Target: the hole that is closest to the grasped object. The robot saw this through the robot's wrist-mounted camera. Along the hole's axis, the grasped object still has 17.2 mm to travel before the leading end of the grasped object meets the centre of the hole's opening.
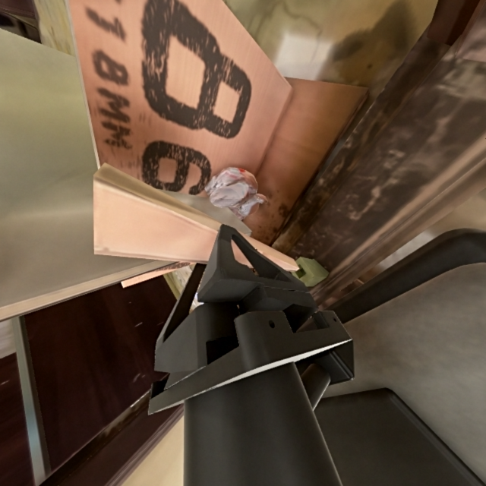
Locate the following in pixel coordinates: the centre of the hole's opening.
(299, 271)
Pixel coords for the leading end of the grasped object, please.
(294, 265)
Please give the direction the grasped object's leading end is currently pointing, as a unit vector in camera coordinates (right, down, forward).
[0.78, 0.24, 0.58]
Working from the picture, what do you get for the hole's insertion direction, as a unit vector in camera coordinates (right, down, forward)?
[0.75, 0.18, 0.63]
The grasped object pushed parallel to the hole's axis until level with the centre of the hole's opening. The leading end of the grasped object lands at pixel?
(300, 266)
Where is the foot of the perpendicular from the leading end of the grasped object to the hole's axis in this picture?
(293, 270)
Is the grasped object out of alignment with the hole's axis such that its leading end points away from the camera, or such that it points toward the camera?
Toward
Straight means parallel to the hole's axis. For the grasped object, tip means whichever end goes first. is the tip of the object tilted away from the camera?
no
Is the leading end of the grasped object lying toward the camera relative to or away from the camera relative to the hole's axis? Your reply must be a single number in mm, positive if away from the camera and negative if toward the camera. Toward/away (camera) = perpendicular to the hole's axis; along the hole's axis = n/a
-0.7
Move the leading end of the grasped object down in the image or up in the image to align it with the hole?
Down
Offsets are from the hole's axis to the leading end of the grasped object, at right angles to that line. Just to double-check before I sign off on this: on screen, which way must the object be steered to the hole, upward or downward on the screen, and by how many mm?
Downward, 7.8 mm
